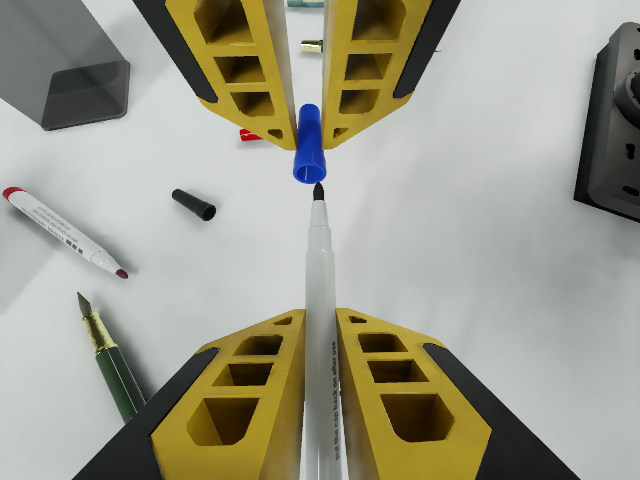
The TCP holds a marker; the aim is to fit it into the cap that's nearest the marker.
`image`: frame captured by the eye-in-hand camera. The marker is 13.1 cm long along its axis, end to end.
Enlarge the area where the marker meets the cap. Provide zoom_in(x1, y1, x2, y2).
zoom_in(250, 130, 370, 250)
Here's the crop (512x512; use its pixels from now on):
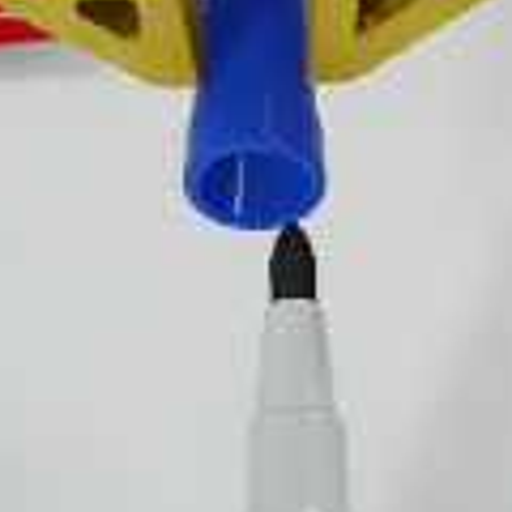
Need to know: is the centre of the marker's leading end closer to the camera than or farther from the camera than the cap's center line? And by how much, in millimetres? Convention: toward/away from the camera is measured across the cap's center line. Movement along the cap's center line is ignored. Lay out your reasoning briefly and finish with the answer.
Leading end at (292, 223), cap at (255, 189)
Gap along the axis ≈ 2.8 mm
Pushed straight in, it lands at (291, 199)
Its miss has a component of 9.7 px farther from the camera
Scale that way ≈ 6.48 px/mm
Offset = 9.7 / 6.48 = 1.5 mm
Answer: 1.5 mm farther
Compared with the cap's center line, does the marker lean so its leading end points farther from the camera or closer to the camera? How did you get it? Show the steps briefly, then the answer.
If it were straight, the marker would be seen about 54° from end-on
It's seen about 66° from end-on
Its rear end leans 66 - 54 = 12° farther from the camera, so its leading end points closer to the camera
Answer: closer
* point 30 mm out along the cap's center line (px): (256, 480)
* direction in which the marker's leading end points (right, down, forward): [-0.02, -0.98, 0.19]
